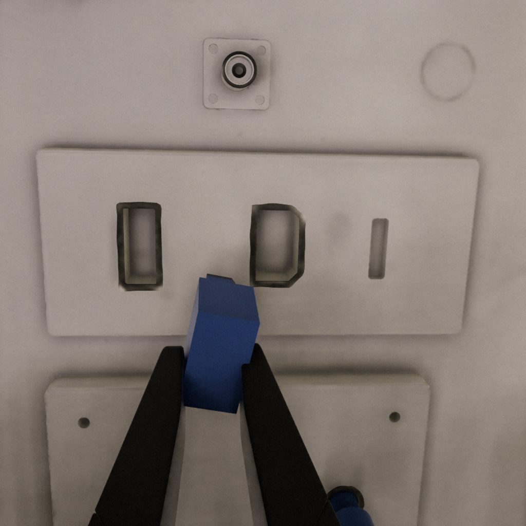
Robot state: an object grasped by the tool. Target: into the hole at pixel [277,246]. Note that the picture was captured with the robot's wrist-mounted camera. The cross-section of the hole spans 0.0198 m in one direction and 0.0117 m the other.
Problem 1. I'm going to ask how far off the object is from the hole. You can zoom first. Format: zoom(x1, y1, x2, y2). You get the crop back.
zoom(20, 120, 330, 430)
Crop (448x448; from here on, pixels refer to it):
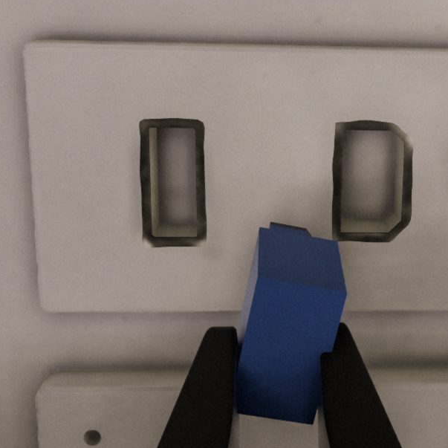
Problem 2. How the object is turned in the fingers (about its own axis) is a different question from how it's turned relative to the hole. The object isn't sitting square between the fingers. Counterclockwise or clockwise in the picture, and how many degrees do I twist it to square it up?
Counterclockwise, 12°
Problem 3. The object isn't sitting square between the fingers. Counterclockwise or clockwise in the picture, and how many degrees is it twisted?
Clockwise, 12°
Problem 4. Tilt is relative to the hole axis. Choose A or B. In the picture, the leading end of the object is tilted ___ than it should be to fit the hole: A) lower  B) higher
B
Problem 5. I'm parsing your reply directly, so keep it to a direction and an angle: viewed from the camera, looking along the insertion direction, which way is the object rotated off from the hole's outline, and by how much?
clockwise 11°
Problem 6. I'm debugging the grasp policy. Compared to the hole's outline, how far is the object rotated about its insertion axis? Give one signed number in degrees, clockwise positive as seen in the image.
11°
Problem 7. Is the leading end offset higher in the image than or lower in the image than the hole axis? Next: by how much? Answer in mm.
Lower, 10.2 mm
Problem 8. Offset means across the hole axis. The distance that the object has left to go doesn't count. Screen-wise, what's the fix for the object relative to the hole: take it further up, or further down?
Take it further up on the screen.
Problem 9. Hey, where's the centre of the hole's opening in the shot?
(372, 182)
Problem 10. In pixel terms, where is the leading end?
(284, 272)
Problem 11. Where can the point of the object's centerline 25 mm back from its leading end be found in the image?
(286, 349)
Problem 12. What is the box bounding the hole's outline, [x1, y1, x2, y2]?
[340, 129, 404, 233]
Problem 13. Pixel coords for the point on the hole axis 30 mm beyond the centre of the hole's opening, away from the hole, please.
(394, 224)
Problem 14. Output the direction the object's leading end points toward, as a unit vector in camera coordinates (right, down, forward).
[-0.09, -0.35, 0.93]
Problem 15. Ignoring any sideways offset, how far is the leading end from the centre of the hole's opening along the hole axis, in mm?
Can't tell exactly from nearly end-on: about 7 to 23 mm. A side view would settle it.
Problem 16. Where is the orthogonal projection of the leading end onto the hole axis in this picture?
(386, 209)
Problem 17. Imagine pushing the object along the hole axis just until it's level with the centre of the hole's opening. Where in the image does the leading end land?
(283, 237)
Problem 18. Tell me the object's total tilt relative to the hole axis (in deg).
7°
